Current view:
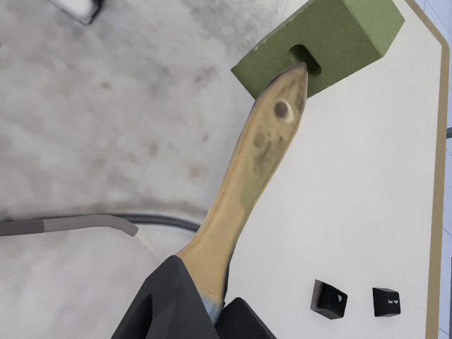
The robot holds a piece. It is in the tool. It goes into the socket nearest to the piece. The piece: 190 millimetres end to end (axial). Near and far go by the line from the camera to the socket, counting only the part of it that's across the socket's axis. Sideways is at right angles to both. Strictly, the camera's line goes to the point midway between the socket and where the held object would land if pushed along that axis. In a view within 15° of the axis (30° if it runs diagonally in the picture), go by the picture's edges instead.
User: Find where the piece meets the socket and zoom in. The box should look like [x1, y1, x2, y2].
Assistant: [230, 30, 350, 150]
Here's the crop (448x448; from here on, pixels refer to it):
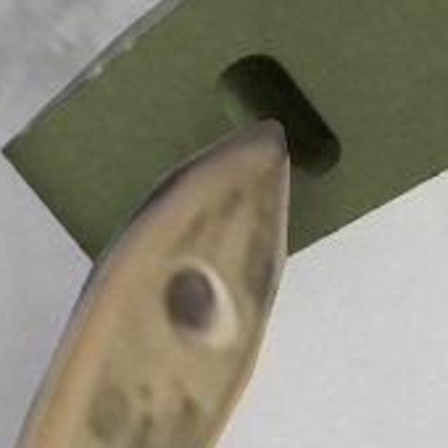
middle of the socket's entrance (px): (276, 120)
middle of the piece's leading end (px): (268, 129)
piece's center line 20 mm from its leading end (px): (216, 238)
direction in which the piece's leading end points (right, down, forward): [0.40, -0.78, 0.47]
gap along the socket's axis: 0.31 cm
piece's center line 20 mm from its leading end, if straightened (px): (200, 210)
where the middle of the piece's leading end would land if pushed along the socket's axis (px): (277, 117)
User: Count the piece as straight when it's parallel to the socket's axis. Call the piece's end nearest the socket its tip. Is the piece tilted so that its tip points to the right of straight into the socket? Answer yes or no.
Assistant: no
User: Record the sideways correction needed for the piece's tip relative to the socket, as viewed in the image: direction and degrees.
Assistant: Right, 10°
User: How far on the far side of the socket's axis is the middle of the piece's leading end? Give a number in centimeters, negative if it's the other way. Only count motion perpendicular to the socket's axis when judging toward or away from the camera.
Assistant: -0.05
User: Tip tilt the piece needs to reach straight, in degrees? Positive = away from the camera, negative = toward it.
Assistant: +6°
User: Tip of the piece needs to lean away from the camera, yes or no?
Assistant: Yes
